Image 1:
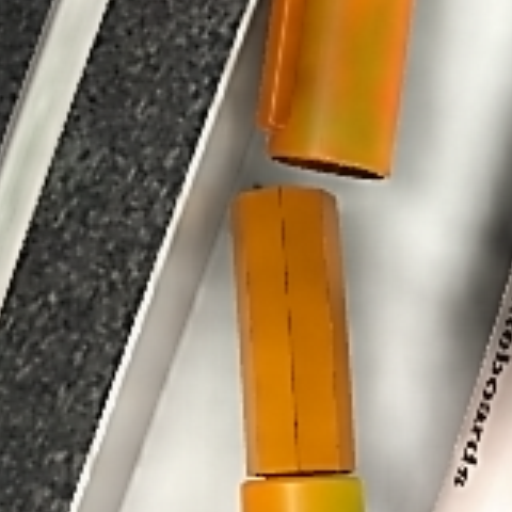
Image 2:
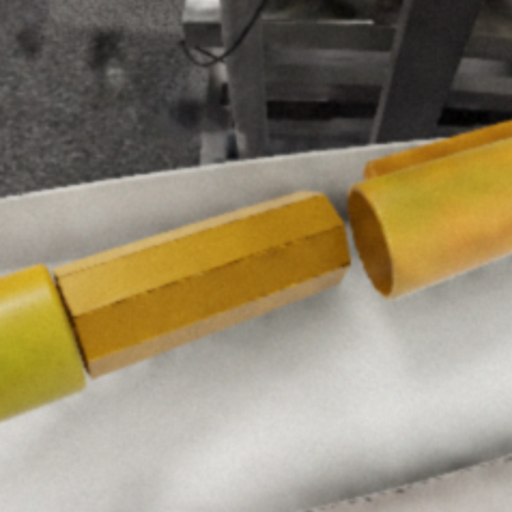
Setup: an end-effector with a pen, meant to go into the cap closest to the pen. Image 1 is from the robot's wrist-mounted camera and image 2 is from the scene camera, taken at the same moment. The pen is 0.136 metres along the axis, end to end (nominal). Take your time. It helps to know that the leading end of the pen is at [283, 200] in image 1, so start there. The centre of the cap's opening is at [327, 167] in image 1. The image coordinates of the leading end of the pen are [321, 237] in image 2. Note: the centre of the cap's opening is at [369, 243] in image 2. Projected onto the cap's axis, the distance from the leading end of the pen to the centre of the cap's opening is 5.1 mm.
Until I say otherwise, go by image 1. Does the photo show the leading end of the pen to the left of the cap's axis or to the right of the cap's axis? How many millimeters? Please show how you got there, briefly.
Leading end at [283, 200], cap at [327, 167]
Gap along the axis ≈ 5.1 mm
Pushed straight in, it lands at [289, 161]
Its miss has a component of 38.5 px to the left
Scale that way ≈ 7.87 px/mm
Offset = 38.5 / 7.87 = 4.9 mm
So: 4.9 mm left
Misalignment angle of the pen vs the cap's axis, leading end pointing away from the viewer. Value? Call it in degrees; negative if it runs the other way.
12
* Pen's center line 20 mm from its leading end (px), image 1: [294, 352]
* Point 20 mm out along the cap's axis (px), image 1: [302, 319]
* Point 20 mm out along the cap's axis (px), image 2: [225, 291]
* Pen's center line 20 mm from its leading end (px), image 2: [188, 283]
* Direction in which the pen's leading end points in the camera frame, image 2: [0.82, -0.30, 0.49]
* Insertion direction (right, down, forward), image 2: [0.93, -0.31, 0.21]
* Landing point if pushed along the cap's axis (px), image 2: [355, 226]
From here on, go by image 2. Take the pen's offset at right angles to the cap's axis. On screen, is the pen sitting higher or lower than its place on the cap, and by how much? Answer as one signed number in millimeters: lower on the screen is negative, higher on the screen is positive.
+2.9 mm
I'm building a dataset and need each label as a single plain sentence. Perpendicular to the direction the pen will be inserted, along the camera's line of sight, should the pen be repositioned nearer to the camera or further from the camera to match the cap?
It should be repositioned nearer to the camera.
